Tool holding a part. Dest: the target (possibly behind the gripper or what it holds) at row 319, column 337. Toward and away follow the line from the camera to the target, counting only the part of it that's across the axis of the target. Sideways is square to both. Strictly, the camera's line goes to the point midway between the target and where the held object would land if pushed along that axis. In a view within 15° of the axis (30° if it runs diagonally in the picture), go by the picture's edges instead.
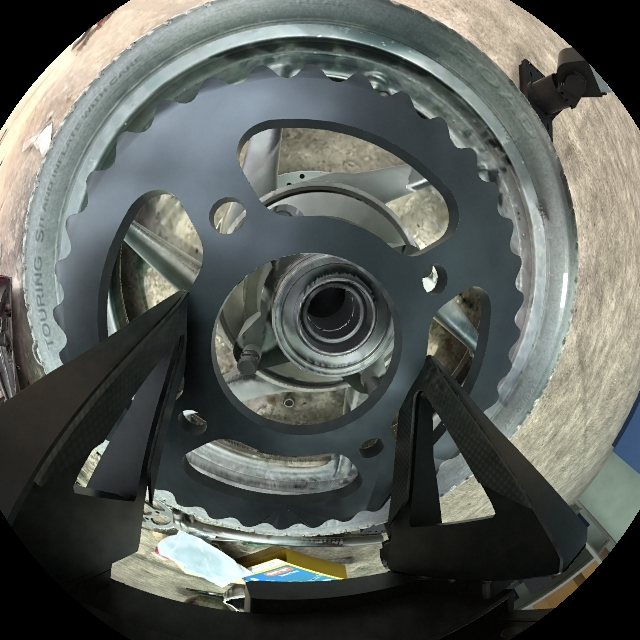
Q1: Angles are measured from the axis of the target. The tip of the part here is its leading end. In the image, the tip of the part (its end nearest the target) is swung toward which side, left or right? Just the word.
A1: left
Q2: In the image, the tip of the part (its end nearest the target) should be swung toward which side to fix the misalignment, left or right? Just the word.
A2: right
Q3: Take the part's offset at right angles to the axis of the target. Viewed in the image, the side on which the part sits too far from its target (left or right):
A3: Left
